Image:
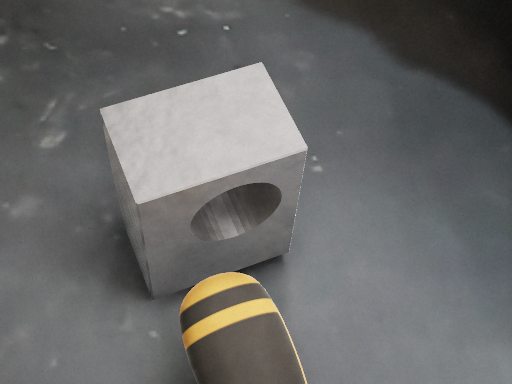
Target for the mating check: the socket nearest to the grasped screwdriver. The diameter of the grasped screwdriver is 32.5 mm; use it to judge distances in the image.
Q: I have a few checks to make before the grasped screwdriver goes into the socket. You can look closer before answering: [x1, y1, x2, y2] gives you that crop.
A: [0, 104, 280, 384]
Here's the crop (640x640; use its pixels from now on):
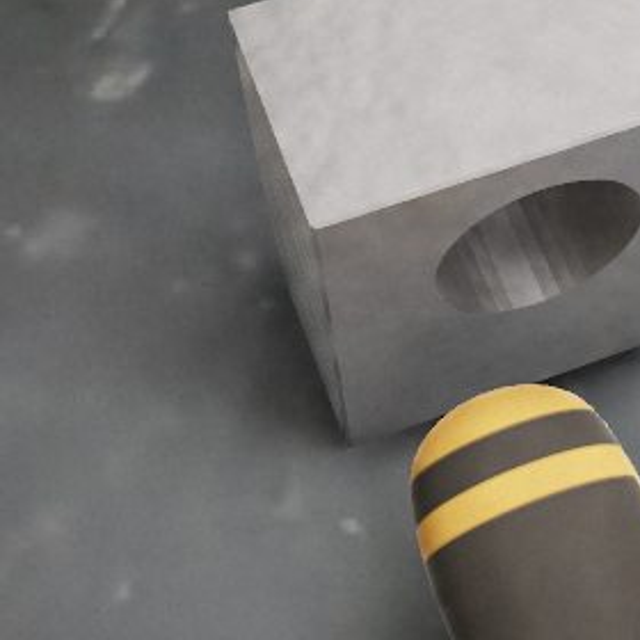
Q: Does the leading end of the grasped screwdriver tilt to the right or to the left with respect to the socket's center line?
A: right
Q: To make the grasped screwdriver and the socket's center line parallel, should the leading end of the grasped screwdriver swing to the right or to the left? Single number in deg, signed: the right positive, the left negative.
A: -2
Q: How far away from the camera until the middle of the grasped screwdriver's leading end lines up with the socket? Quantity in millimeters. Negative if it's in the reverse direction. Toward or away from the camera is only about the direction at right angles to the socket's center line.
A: +5.1
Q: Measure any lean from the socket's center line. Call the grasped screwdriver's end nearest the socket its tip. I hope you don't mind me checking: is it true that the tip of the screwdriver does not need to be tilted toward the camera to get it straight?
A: Yes
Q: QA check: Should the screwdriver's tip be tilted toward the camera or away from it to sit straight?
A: The tip should be tilted 9° away from the camera.
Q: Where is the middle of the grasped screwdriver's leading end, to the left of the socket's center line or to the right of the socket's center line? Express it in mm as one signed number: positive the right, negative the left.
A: -16.3
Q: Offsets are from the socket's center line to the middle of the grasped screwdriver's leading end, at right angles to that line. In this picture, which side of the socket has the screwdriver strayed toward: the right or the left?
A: It has strayed toward the left.
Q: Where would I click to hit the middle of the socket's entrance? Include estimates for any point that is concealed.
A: (540,248)
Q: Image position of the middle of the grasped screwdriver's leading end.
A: (484,399)
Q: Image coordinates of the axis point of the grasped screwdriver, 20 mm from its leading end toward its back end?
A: (534,530)
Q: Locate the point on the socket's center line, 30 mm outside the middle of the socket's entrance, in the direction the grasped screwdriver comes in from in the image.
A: (618,419)
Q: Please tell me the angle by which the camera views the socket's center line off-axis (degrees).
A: 63
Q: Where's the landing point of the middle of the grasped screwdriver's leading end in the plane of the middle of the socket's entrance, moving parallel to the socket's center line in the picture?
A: (433,278)
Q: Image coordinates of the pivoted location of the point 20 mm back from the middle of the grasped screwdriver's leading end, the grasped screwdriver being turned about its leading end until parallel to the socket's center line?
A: (536,523)
